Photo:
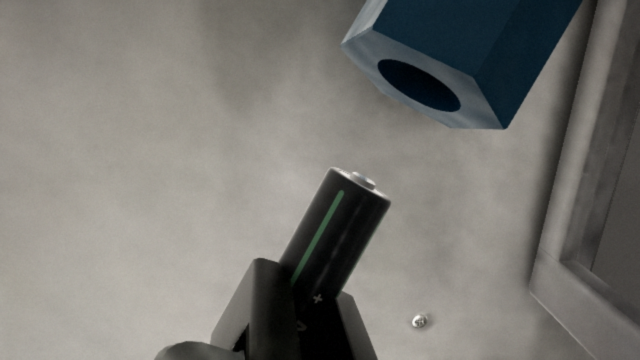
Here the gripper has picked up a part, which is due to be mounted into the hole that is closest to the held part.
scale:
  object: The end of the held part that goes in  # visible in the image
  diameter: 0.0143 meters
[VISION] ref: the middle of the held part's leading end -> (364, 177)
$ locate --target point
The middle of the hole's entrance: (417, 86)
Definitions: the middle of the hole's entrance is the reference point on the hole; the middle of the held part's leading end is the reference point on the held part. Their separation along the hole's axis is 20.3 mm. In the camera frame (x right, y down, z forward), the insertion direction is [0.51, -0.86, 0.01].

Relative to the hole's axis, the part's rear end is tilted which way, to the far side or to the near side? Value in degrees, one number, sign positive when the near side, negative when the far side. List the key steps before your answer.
If it were straight, the part would be seen about 86° from end-on
It's seen about 95° from end-on
Its rear end leans 95 - 86 = 9° to the far side, so its leading end points to the near side
Answer: -9
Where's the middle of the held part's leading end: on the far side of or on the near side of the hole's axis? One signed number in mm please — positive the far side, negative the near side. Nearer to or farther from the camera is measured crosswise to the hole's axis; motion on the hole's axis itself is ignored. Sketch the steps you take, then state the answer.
Leading end at (364, 177), hole at (417, 86)
Gap along the axis ≈ 20.3 mm
Pushed straight in, it lands at (417, 89)
Its miss has a component of 2.6 px to the far side
Scale that way ≈ 1.65 px/mm
Offset = 2.6 / 1.65 = 1.6 mm
Answer: 1.6
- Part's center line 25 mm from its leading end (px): (304, 282)
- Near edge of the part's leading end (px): (363, 180)
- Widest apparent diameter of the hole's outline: 94 px
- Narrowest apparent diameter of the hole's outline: 30 px
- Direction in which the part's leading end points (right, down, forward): [0.48, -0.87, -0.14]
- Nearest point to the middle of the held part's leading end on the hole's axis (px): (364, 176)
